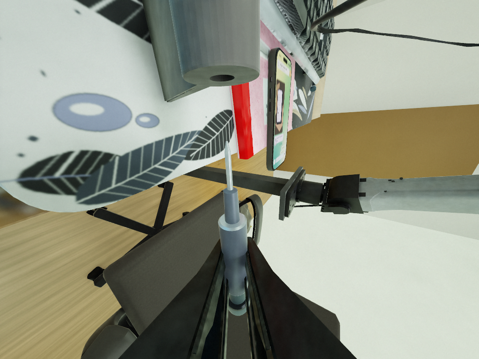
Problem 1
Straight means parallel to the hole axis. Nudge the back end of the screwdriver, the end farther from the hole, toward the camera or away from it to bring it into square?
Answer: Toward the camera
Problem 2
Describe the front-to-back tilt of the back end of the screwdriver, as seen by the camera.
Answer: Leaning away from the camera
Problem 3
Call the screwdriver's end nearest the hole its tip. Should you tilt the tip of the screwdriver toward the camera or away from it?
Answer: away
